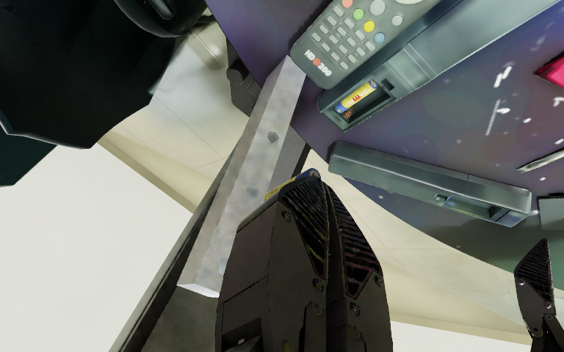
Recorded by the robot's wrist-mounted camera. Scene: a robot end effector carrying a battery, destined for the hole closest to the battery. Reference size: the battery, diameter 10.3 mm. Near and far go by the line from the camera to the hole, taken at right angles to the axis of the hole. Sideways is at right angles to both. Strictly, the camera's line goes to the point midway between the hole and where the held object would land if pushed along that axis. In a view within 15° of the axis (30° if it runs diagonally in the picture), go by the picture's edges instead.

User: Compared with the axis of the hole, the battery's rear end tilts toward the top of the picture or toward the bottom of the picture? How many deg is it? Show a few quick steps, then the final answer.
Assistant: Leading end at (270, 199)
30 mm back along its center line: (299, 184)
If it were straight, that would be at (297, 186)
The difference has a component of 1.1 px toward the top of the picture
At about 1.71 px/mm, that's 1.1 / 1.71 = 0.6 mm
Its rear end leans asin(0.6 / 30) = 1° that way, so its leading end points toward the bottom of the picture
So: 1 deg up
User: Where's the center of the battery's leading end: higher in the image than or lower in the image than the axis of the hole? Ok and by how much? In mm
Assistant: 9.0 mm lower
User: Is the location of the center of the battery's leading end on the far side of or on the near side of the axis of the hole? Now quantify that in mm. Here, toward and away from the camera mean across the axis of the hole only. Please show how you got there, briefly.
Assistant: Leading end at (270, 199), hole at (253, 193)
Gap along the axis ≈ 12.3 mm
Pushed straight in, it lands at (261, 203)
Its miss has a component of 3.0 px to the far side
Scale that way ≈ 1.22 px/mm
Offset = 3.0 / 1.22 = 2.5 mm
So: 2.5 mm to the far side
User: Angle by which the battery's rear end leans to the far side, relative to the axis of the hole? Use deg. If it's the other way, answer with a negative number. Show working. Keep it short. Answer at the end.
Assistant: If it were straight, the battery would be seen about 35° from end-on
It's seen about 40° from end-on
Its rear end leans 40 - 35 = 5° to the far side, so its leading end points to the near side
So: 5
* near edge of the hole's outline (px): (246, 196)
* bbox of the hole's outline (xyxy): [245, 185, 260, 201]
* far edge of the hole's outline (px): (259, 190)
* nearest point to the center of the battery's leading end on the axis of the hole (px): (261, 188)
